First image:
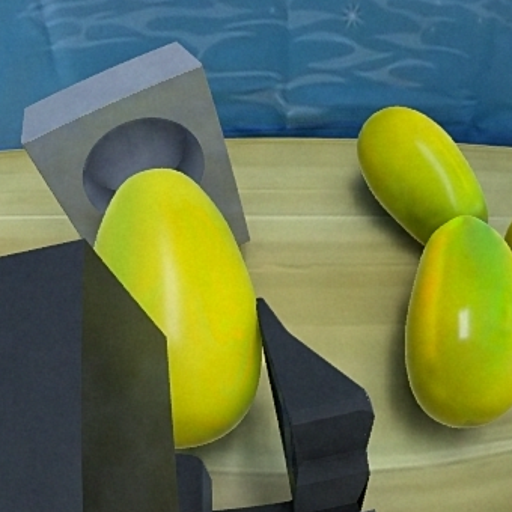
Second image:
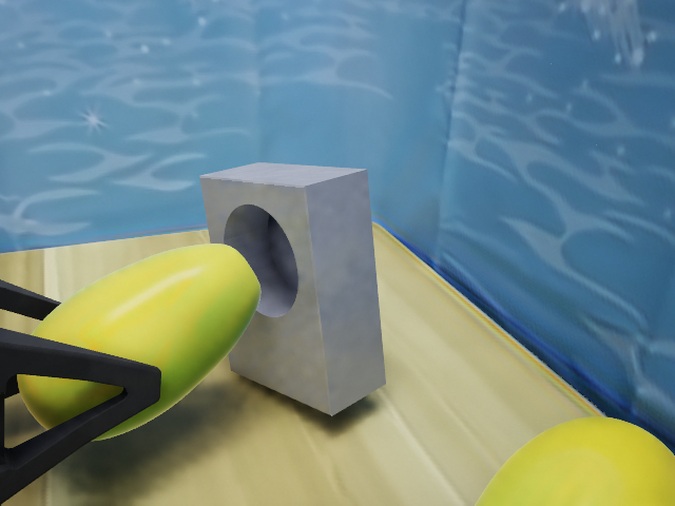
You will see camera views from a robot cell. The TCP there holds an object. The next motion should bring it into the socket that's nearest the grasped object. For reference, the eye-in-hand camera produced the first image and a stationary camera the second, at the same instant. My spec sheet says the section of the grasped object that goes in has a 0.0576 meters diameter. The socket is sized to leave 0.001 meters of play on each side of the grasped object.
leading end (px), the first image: [155, 184]
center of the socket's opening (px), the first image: [145, 174]
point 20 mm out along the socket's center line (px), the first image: [154, 198]
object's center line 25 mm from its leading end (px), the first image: [161, 233]
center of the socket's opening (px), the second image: [258, 261]
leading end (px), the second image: [246, 269]
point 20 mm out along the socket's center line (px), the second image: [226, 272]
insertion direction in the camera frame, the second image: [0.71, -0.27, 0.65]
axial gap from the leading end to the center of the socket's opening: 10.0 mm
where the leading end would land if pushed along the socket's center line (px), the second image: [262, 263]
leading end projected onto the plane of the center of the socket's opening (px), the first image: [150, 172]
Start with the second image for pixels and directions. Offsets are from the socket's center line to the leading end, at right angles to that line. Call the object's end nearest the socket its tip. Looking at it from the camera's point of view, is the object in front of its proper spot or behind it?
front
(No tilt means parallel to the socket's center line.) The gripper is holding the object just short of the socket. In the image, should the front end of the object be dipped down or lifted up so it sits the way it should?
down
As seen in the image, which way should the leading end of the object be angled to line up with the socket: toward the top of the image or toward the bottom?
bottom
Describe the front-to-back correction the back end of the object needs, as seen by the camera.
Leaning toward the camera
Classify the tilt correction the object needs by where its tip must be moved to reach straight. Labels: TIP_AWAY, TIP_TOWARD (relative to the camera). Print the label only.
TIP_AWAY
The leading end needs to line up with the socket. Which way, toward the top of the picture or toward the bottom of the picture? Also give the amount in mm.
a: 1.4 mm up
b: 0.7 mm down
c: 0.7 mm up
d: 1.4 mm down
a
